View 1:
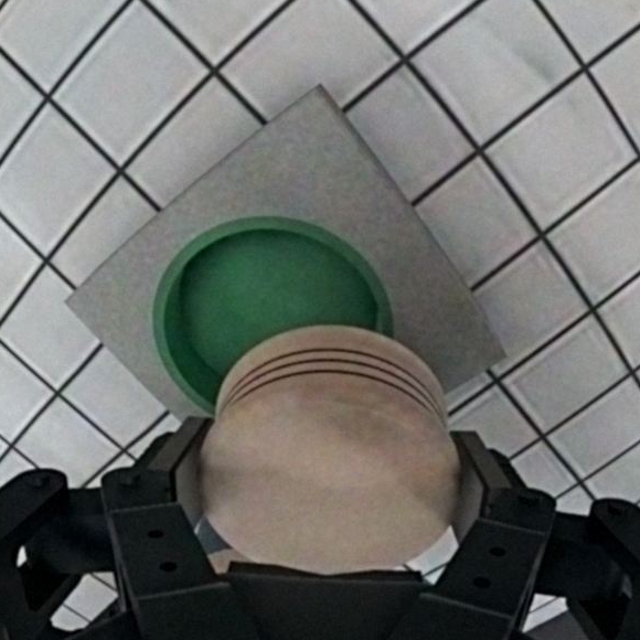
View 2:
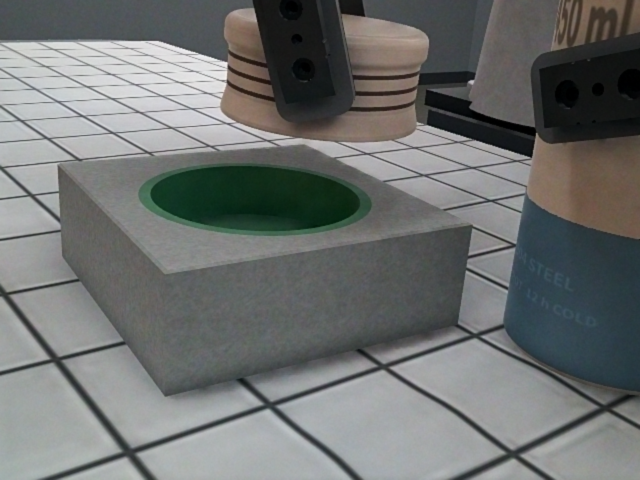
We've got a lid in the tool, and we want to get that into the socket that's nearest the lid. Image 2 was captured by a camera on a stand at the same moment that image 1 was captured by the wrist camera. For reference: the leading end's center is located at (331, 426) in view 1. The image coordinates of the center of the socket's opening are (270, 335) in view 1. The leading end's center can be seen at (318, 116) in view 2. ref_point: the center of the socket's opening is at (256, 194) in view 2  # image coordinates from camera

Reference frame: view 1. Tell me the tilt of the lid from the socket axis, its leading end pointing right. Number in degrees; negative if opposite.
0
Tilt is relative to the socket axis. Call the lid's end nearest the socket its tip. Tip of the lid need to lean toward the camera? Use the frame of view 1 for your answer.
No
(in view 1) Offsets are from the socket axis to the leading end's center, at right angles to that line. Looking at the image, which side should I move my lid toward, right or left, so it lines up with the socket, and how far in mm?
Left, 21 mm
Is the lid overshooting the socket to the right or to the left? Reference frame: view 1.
right
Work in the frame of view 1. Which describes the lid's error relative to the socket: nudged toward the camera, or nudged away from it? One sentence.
It's nudged away from the camera.
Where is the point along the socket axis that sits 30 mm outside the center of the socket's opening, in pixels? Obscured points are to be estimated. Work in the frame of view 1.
(257, 389)
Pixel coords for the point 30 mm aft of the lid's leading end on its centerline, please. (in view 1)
(328, 504)
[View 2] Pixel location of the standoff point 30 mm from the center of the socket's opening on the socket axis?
(260, 101)
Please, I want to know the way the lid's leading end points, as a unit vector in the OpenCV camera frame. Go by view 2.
[-0.10, 0.92, 0.37]
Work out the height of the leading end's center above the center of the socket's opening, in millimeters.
23 mm
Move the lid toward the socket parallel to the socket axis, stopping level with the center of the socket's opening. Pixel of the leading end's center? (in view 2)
(313, 183)
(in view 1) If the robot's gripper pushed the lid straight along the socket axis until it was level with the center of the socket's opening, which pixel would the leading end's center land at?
(332, 382)
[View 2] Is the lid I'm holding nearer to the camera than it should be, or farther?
It's farther than it should be.
